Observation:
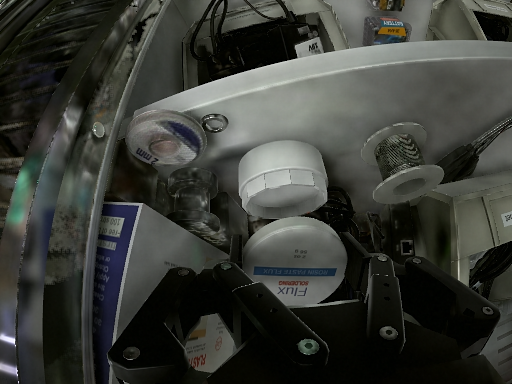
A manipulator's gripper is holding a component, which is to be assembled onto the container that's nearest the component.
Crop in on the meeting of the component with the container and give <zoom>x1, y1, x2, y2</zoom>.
<zoom>190, 100, 380, 290</zoom>
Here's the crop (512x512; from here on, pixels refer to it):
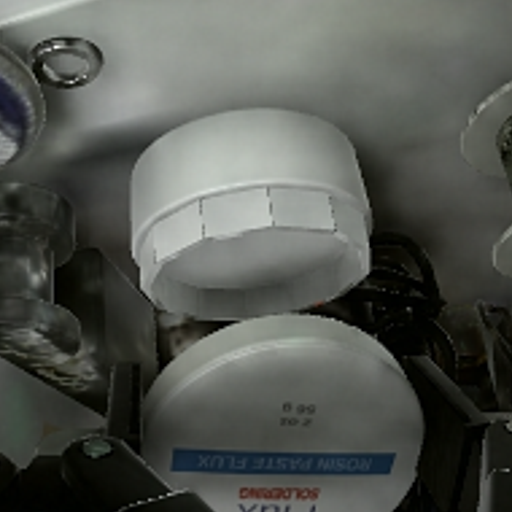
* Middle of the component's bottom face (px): [276, 435]
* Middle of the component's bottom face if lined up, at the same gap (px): [277, 435]
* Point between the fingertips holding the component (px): [269, 388]
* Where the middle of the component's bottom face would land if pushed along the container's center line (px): [257, 280]
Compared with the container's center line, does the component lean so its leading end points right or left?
Left
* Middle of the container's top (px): [258, 280]
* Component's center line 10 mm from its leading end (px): [283, 462]
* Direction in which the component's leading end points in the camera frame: [-0.04, -0.37, 0.93]
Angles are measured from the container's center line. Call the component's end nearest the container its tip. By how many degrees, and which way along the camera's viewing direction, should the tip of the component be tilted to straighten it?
42° toward the camera
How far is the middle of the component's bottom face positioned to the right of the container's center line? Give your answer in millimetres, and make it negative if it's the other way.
-0.3
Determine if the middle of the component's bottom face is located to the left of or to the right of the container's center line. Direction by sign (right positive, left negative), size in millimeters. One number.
-0.3
